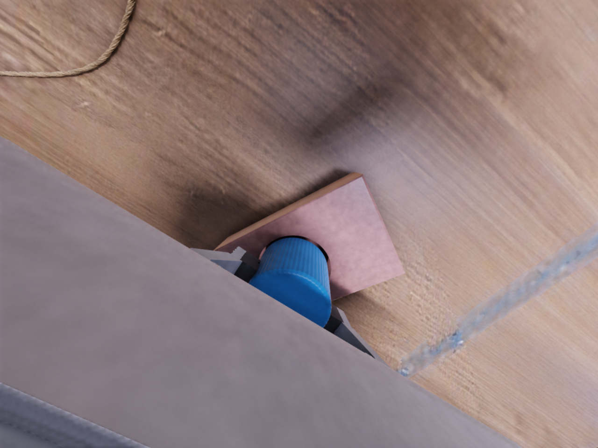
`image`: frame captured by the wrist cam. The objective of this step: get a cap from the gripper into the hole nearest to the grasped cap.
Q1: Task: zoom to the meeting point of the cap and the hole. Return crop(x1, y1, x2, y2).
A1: crop(260, 190, 400, 330)
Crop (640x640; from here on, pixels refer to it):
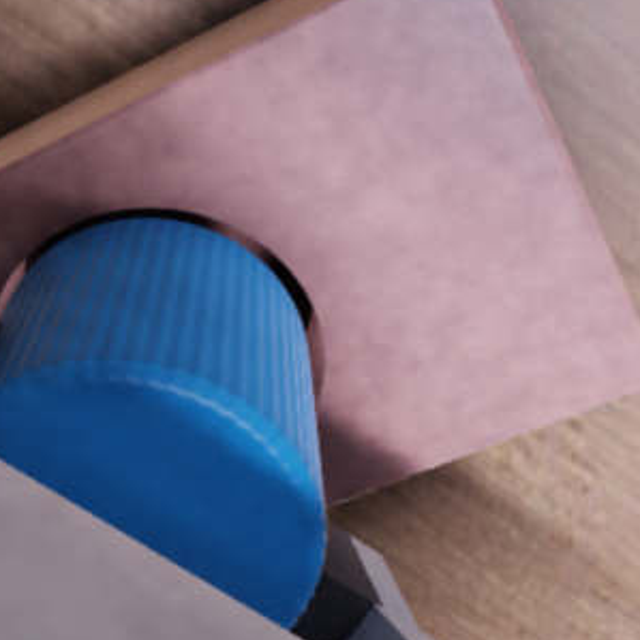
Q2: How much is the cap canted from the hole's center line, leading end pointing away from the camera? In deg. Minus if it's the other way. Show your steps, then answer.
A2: If it were straight, the cap would be seen about 33° from end-on
It's seen about 33° from end-on
Its tail end leans 33 - 33 = 0°
Answer: 0
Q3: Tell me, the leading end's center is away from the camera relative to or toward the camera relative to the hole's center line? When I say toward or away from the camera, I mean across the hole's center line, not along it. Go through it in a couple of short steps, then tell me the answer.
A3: Leading end at [152, 359], hole at [155, 363]
Gap along the axis ≈ 2.1 mm
Pushed straight in, it lands at [154, 351]
Its miss has a component of 11.9 px toward the camera
Scale that way ≈ 6.28 px/mm
Offset = 11.9 / 6.28 = 1.9 mm
Answer: toward
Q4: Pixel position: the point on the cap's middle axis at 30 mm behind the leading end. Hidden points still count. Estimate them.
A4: [122, 520]
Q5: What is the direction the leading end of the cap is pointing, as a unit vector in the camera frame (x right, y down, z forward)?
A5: [0.07, -0.33, 0.94]
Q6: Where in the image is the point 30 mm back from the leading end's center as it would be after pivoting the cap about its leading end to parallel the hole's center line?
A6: [124, 518]
